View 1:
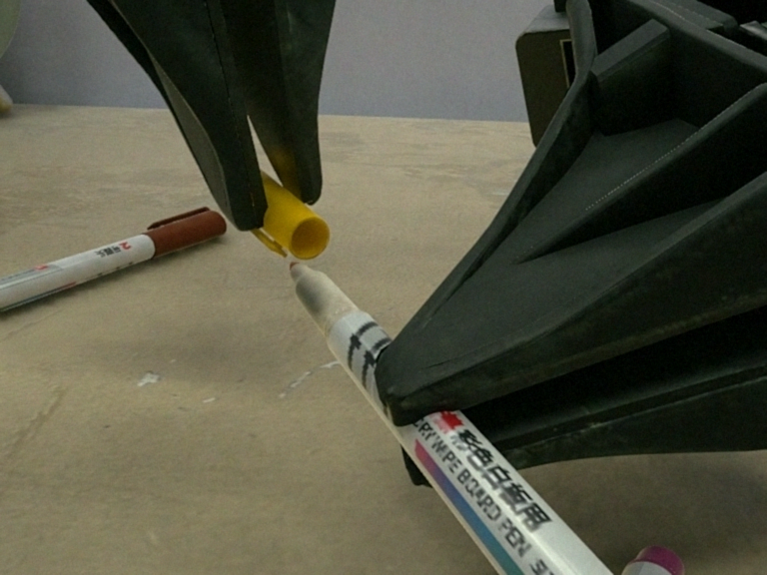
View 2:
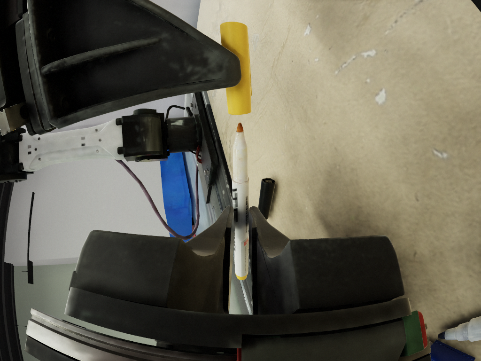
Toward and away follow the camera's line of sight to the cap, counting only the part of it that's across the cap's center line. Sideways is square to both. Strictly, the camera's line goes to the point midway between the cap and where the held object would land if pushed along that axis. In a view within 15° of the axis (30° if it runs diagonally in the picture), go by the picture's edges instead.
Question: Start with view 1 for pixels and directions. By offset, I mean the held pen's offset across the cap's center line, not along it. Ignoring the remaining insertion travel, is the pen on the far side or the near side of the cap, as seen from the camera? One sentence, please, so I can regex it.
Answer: It is on the near side.
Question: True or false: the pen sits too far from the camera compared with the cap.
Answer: False
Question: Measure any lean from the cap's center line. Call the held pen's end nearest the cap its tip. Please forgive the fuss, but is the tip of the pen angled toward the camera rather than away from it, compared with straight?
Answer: No
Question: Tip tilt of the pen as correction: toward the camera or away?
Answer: As correction, the tip should be tilted 6° toward the camera.
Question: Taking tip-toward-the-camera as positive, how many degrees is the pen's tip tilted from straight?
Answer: -6 degrees
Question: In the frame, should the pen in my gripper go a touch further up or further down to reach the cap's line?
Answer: up
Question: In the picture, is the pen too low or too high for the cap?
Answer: It's too low in the picture.
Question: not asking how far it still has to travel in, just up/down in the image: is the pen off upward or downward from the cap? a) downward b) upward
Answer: a
